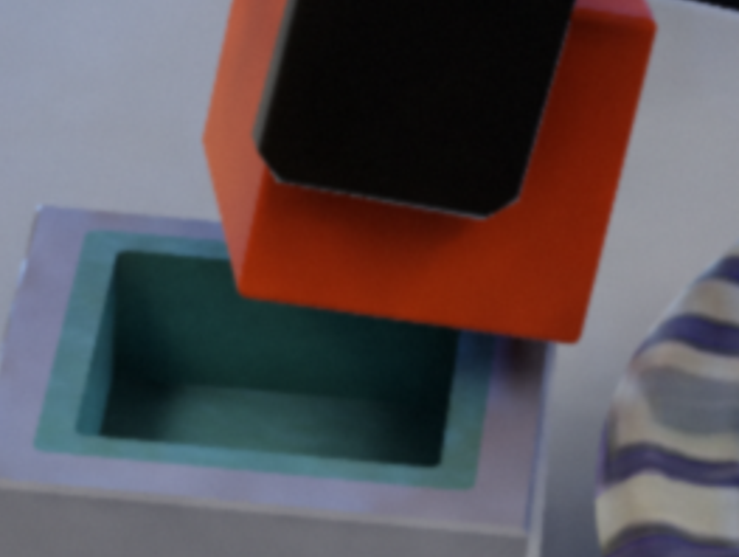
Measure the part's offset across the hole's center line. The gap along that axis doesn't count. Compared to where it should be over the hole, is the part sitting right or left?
right
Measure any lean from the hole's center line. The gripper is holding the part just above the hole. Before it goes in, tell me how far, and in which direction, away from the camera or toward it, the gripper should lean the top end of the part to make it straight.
5 degrees, toward the camera
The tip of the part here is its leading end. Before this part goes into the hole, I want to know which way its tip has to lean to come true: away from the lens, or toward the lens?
Away from the lens
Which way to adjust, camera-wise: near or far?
Near.
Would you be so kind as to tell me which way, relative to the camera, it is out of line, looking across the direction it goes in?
Away from the camera
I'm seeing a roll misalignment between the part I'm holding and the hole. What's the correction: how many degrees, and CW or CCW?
12° CW
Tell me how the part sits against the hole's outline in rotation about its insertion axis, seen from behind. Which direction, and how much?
Counterclockwise, 12 degrees
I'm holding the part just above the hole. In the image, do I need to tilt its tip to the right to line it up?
Yes
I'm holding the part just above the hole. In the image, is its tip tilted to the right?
No
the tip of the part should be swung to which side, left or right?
right
